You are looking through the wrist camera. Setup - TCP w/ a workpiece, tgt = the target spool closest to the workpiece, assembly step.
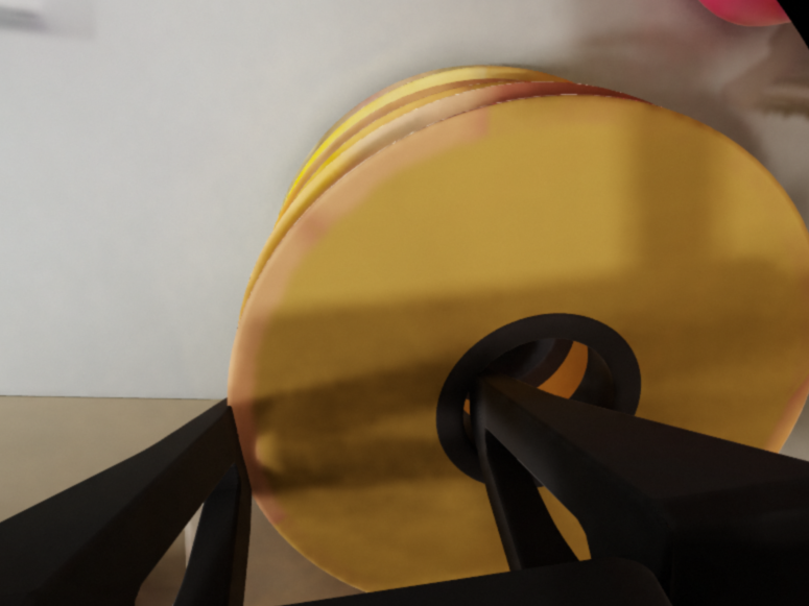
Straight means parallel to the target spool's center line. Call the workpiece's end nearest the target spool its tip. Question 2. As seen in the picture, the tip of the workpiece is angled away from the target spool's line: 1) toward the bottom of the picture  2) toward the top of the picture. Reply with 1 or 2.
2

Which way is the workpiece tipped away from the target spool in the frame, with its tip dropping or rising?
rising

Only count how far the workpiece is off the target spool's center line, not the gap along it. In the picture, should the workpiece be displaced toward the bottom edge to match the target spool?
Yes

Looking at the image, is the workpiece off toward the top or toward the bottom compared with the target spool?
It's off toward the top of the image.

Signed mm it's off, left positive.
1.9 mm

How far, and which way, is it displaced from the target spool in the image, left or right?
1.9 mm left
